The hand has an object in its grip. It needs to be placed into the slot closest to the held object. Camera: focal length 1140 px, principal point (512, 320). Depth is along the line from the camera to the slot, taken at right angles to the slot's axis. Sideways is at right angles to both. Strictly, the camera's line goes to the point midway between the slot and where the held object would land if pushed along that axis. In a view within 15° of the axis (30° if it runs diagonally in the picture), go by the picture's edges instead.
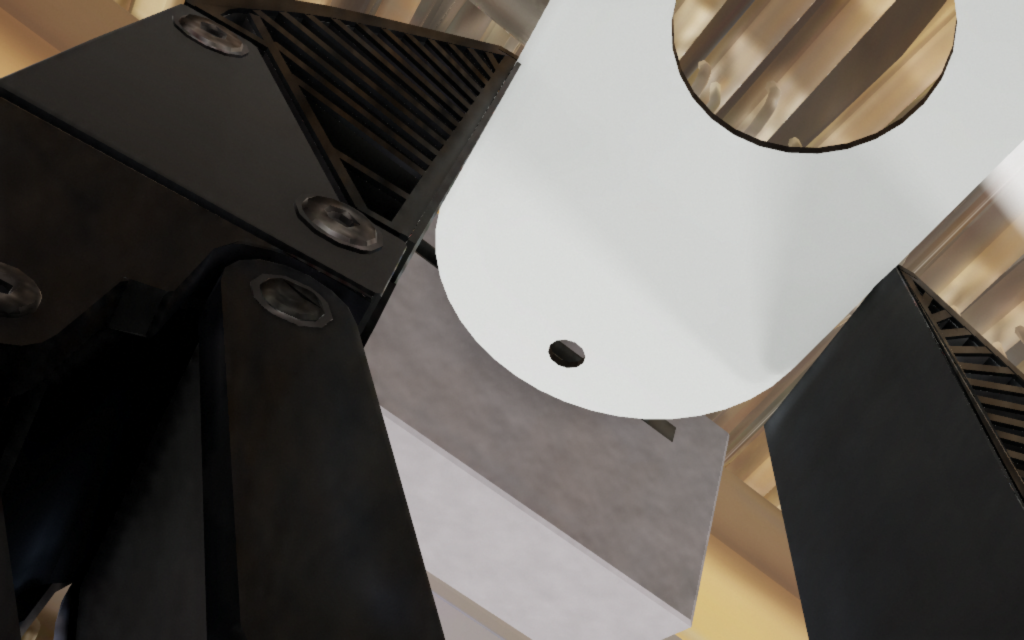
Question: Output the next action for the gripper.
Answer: Tilt the object's back end 12° down in the image, pivoting on its leading end. Move the object 7.1 mm up in the image and 27.0 mm farther from the camera. Then guide it straight in.

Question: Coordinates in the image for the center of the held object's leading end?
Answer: (540, 387)

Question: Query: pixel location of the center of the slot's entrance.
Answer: (536, 332)

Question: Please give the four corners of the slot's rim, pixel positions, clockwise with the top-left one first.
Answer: (417, 237), (651, 410), (647, 422), (412, 248)

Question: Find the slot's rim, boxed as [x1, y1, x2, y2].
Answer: [412, 237, 651, 422]

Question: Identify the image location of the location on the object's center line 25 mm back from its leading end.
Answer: (624, 276)

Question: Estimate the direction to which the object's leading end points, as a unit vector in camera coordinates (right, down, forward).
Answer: [-0.41, 0.60, 0.68]

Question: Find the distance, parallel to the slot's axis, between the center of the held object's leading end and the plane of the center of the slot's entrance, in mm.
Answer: 19.0 mm

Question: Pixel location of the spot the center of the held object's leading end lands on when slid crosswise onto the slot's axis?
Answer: (604, 277)

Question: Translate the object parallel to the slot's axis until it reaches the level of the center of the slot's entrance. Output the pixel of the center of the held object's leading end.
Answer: (468, 439)

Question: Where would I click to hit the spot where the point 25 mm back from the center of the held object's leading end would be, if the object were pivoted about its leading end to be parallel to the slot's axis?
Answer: (654, 303)

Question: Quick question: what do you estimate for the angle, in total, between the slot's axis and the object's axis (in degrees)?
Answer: 12
